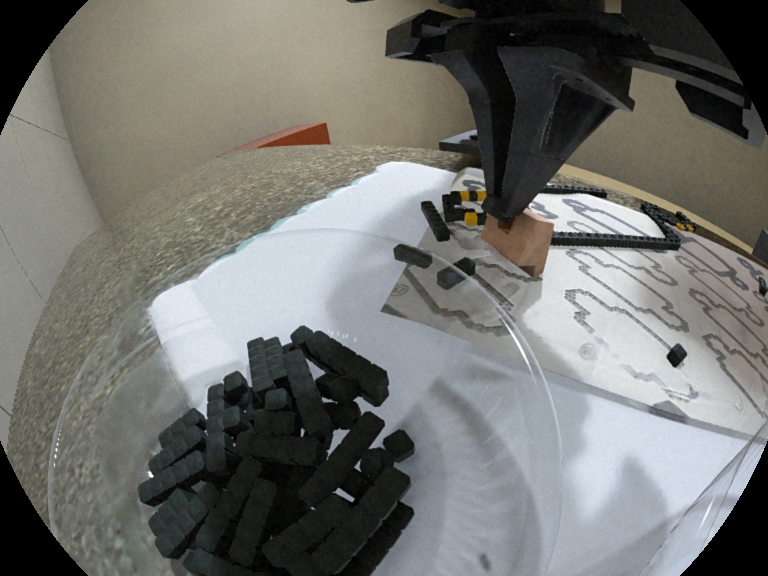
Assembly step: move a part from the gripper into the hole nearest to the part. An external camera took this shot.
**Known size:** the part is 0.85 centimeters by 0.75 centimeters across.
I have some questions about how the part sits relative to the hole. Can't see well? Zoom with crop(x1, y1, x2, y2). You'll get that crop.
crop(450, 170, 550, 270)
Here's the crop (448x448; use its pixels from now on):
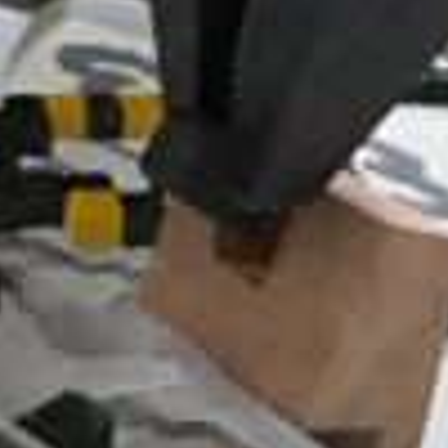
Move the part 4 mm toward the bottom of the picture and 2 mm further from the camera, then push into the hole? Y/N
No. Swing the part's tail end 15° toward the bottom of the picture, pivoting on its leading end. Turn it 3° anticlockwise, as seen from its tail end. Then make that move, and slide it straight in.
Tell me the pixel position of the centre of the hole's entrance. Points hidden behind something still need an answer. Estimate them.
[248, 232]
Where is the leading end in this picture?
[251, 198]
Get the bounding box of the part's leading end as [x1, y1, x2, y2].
[215, 156, 293, 244]
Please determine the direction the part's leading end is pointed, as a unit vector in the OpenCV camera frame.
[0.82, 0.16, 0.55]
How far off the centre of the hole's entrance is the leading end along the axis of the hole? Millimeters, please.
2 mm
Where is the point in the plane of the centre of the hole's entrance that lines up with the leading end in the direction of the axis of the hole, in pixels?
[263, 200]
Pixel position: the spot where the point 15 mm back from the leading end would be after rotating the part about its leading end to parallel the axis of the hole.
[164, 184]
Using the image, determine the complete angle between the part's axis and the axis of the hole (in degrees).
15°
